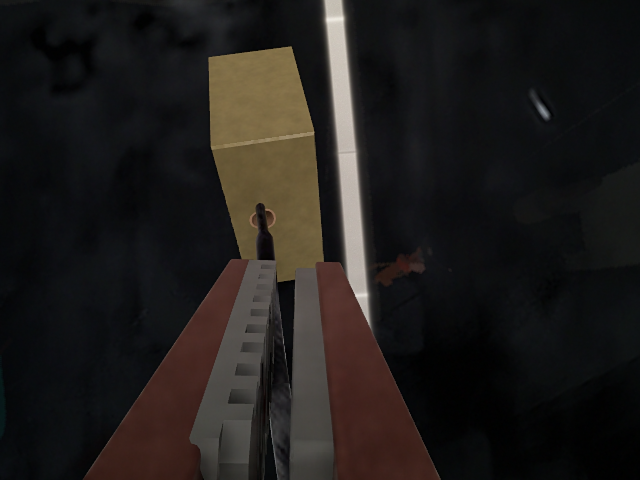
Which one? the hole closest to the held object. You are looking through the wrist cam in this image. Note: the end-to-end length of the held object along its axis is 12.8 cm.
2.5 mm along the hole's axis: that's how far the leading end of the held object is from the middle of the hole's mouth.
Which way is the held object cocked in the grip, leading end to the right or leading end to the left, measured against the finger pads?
left
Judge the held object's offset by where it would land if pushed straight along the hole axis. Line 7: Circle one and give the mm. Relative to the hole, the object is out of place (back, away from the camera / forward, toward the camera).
Forward, toward the camera, 6.1 mm
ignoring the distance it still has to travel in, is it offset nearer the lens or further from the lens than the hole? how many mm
nearer the lens, 6.1 mm
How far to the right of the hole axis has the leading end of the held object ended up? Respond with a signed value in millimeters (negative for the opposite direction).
-0.4
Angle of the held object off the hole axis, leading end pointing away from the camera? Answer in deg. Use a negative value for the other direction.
2
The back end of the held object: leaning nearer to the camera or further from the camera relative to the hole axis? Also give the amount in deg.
nearer, 2 degrees
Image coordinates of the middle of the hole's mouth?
(263, 219)
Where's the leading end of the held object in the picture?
(260, 207)
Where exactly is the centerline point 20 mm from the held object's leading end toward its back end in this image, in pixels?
(269, 278)
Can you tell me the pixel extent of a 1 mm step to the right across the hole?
4.4
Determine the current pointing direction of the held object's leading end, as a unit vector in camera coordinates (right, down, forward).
[-0.18, -0.71, 0.69]
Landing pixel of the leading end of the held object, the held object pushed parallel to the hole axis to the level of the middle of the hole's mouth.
(259, 199)
